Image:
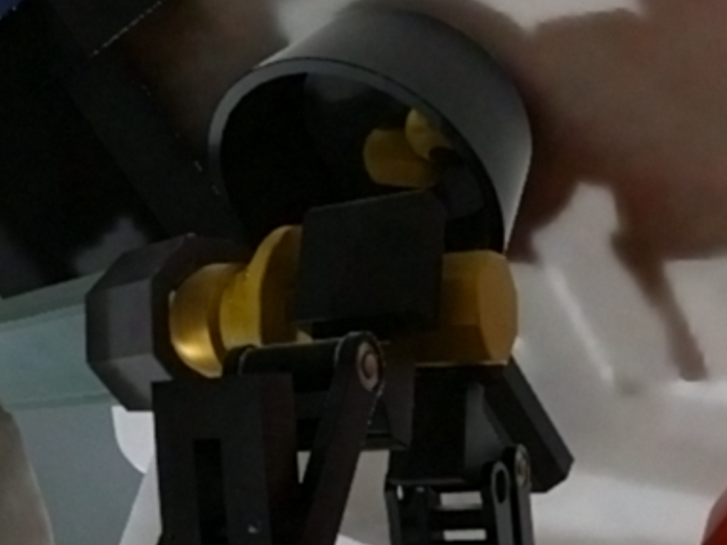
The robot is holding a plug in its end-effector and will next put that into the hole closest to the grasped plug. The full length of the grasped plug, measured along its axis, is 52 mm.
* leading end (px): x=197, y=322
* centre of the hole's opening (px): x=218, y=320
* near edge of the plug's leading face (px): x=166, y=329
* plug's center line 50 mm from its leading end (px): x=486, y=308
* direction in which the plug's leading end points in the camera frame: [-0.91, 0.09, 0.40]
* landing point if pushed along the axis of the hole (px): x=185, y=324
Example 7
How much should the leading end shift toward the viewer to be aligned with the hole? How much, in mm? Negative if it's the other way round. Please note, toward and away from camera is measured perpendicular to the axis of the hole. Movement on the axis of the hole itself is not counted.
-7
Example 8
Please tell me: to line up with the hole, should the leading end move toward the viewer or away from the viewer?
away
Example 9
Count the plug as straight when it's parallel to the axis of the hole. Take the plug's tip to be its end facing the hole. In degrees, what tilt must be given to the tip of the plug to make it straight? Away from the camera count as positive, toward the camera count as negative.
+11.5°
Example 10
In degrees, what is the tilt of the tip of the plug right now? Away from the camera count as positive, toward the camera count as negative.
-11.5°
